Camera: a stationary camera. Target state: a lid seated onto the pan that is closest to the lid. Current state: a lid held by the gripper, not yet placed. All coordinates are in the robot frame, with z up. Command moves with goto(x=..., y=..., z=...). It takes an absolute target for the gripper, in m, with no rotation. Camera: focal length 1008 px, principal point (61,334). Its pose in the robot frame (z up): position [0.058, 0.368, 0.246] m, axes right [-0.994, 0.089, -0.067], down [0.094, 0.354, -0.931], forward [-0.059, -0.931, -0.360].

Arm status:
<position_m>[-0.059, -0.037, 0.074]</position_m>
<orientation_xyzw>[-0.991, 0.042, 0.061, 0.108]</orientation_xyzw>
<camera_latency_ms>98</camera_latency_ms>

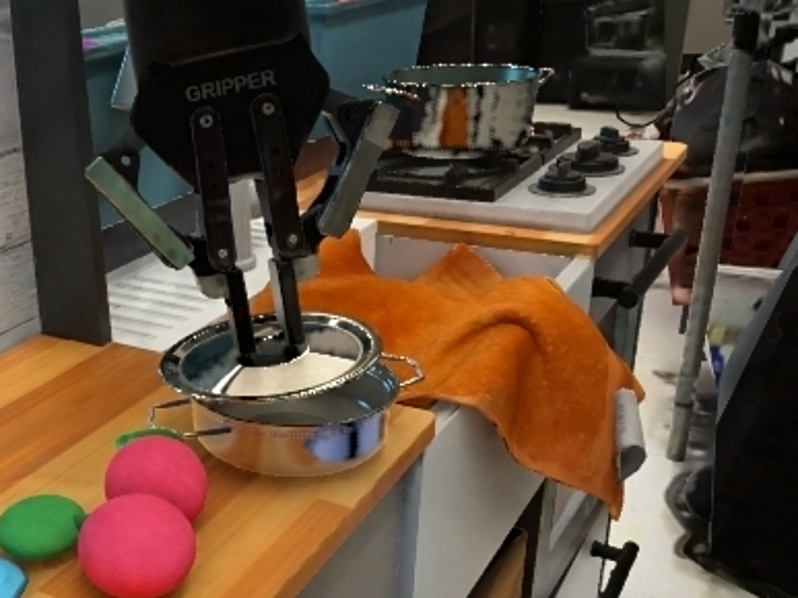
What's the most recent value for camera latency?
98 ms
